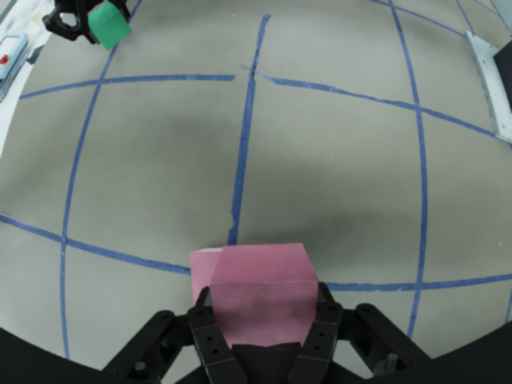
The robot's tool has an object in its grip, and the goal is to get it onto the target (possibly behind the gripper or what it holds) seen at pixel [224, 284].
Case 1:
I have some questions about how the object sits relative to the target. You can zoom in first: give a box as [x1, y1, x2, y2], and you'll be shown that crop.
[110, 144, 350, 384]
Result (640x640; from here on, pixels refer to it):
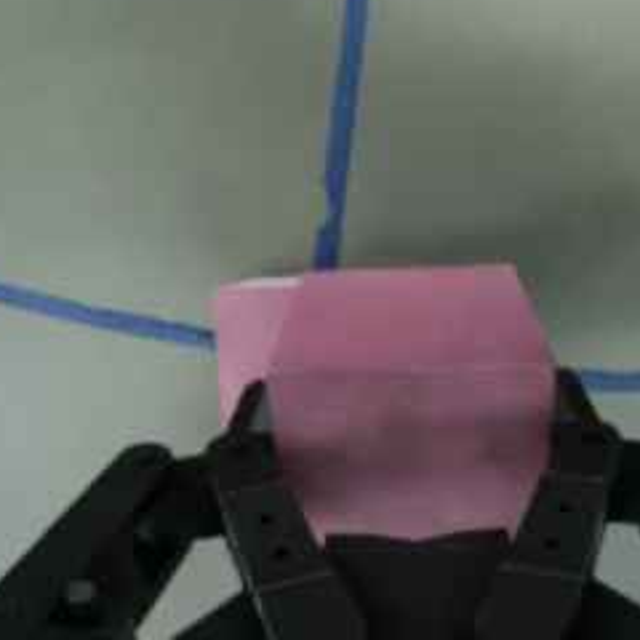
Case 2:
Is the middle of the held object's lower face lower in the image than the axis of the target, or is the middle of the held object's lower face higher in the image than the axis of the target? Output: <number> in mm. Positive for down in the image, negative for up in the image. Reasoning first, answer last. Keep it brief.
Leading end at (410, 357), target at (304, 375)
Gap along the axis ≈ 17.2 mm
Pushed straight on, it lands at (409, 347)
Its miss has a component of 29.6 px up in the image
Scale that way ≈ 3.02 px/mm
Offset = 29.6 / 3.02 = 9.8 mm
Answer: -9.8
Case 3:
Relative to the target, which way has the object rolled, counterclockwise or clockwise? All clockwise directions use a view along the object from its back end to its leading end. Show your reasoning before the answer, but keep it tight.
Across its leading end, its midline runs from (310, 359) to (509, 352)
Matched to the target, that would run from (310, 362) to (509, 348)
So it's rolled about 2° clockwise
Answer: clockwise
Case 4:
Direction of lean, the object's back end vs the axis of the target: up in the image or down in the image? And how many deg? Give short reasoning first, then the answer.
Leading end at (410, 357)
50 mm back along its center line: (413, 459)
If it were straight, that would be at (413, 398)
The difference has a component of 64.5 px down in the image
At about 4.18 px/mm, that's 64.5 / 4.18 = 15.4 mm
Its back end leans asin(15.4 / 50) = 18° that way, so its leading end points up in the image
Answer: 18° down
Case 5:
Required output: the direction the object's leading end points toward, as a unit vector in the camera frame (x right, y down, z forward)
[0.01, -0.15, 0.99]
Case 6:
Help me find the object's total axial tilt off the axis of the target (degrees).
18
